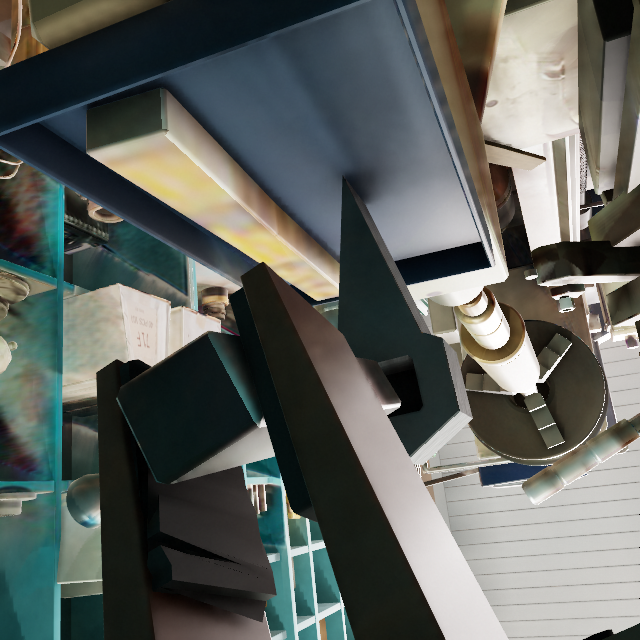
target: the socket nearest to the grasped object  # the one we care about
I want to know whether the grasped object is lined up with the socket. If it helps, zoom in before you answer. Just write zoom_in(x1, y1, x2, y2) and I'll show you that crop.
zoom_in(300, 330, 460, 490)
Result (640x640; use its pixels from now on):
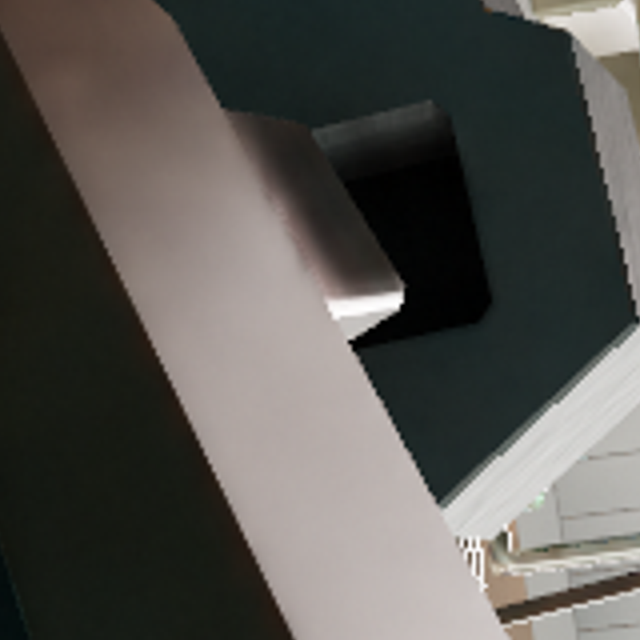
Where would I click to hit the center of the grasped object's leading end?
(258, 268)
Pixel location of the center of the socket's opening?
(349, 235)
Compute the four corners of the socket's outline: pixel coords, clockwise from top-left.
(211, 156), (446, 95), (496, 318), (254, 373)
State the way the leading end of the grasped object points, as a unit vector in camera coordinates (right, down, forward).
[0.31, 0.10, 0.95]
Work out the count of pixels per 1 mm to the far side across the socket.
13.5
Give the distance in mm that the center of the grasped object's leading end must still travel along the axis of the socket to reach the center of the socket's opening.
7.5 mm
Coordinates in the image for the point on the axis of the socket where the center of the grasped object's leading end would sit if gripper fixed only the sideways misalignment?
(321, 221)
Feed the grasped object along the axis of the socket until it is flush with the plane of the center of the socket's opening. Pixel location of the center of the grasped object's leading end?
(289, 279)
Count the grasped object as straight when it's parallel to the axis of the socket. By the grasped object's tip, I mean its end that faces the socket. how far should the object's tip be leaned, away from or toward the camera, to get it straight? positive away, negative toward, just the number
-5°
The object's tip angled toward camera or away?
away
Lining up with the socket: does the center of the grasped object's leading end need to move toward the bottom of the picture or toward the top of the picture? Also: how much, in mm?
Up, 4.6 mm
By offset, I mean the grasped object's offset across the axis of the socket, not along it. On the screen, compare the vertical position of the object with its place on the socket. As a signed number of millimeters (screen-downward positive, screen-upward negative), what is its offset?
+4.6 mm
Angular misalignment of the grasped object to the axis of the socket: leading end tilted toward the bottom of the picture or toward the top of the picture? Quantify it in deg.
Up, 5°
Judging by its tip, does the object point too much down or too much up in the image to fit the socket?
up
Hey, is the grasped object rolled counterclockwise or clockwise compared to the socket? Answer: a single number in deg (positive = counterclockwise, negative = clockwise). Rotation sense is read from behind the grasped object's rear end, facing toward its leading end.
+18
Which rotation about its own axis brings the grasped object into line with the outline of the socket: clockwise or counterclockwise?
Clockwise
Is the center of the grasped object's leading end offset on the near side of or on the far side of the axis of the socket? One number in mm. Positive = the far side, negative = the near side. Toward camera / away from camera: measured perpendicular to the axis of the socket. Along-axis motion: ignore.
+2.9
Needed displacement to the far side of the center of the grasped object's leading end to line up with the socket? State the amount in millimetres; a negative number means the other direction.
-2.9
